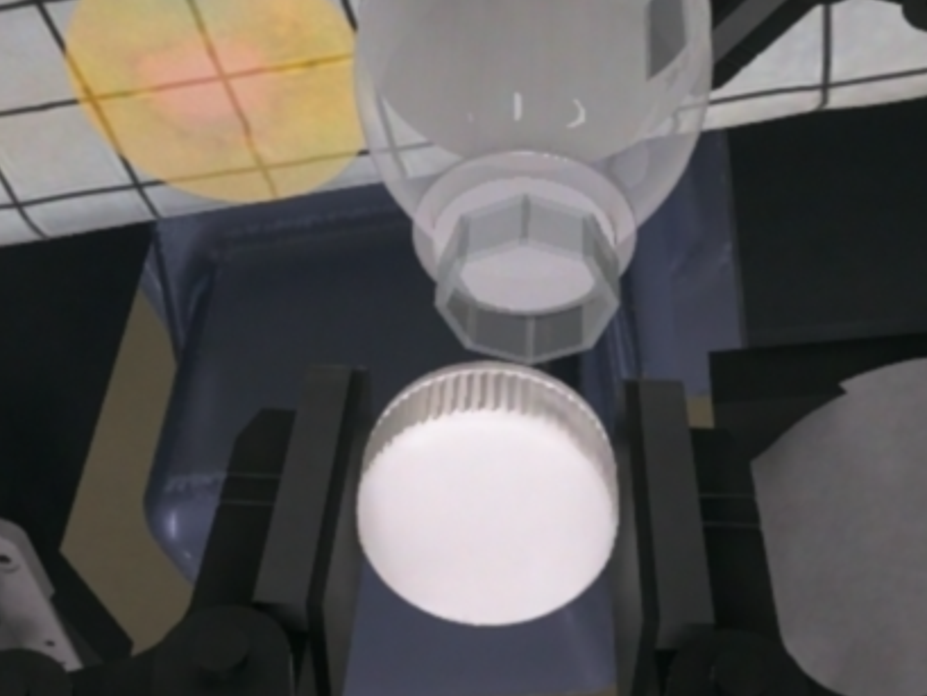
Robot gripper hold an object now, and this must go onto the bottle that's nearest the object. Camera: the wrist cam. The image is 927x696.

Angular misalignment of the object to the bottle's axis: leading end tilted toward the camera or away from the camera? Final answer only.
away
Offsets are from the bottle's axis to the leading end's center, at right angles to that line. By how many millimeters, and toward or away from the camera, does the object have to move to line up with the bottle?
2 mm away from the camera.
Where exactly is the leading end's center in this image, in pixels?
(489, 468)
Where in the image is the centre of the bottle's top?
(527, 304)
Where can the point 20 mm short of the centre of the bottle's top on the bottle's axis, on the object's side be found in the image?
(522, 422)
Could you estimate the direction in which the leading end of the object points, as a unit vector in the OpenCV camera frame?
[0.06, -0.51, 0.86]
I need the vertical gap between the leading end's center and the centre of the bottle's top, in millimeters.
29 mm
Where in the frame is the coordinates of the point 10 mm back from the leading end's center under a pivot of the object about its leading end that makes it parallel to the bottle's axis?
(485, 539)
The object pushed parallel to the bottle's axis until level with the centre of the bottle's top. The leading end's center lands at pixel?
(500, 293)
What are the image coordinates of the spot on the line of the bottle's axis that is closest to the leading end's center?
(519, 479)
